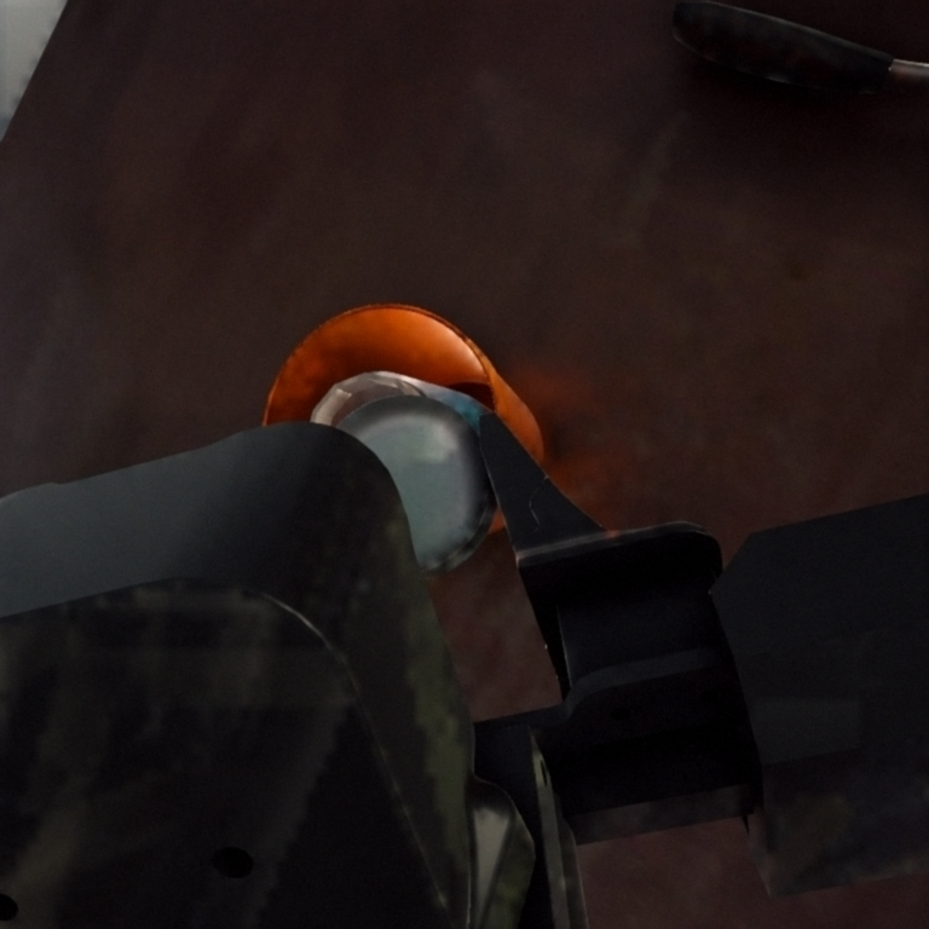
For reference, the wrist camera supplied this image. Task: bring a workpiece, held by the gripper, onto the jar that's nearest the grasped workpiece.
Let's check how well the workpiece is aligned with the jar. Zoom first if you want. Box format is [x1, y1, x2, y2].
[250, 270, 660, 680]
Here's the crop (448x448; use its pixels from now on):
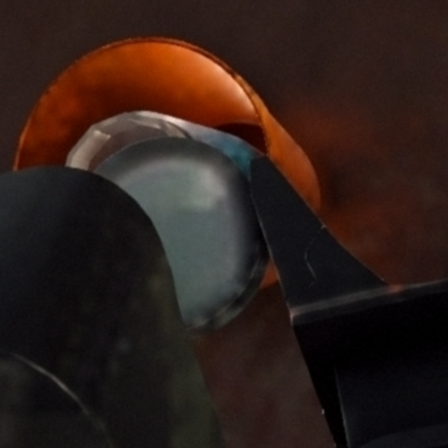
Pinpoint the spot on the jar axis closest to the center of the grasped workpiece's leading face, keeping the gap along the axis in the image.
(100, 179)
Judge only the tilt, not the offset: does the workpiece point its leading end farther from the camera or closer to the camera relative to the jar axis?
Farther
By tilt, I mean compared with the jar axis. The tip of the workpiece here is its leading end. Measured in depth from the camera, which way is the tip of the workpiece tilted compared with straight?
Away from the camera
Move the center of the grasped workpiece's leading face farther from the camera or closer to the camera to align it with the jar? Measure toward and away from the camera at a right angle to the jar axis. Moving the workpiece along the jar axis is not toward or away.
Farther
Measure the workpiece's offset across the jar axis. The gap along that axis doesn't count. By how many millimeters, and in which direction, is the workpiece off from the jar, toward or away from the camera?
21.6 mm toward the camera
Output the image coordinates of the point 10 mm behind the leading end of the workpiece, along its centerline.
(164, 233)
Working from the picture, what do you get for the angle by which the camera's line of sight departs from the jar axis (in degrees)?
27
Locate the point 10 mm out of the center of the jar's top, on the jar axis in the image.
(106, 181)
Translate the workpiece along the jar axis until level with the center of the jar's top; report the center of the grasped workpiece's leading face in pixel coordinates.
(198, 247)
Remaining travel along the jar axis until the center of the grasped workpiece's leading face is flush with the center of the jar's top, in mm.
13.0 mm
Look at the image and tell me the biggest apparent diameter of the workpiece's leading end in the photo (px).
193
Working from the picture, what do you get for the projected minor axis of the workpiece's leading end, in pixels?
180
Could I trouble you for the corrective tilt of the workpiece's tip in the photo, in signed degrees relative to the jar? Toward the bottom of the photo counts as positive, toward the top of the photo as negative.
-11°
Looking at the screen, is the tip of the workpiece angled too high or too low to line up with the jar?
Too low
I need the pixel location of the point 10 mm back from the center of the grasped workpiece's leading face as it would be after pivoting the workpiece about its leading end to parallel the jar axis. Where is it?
(158, 241)
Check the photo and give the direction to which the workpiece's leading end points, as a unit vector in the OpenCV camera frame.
[0.19, 0.26, 0.95]
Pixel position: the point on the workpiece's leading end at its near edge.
(268, 265)
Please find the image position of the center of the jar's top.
(125, 186)
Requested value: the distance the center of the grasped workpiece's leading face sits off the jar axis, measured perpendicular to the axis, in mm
24.0
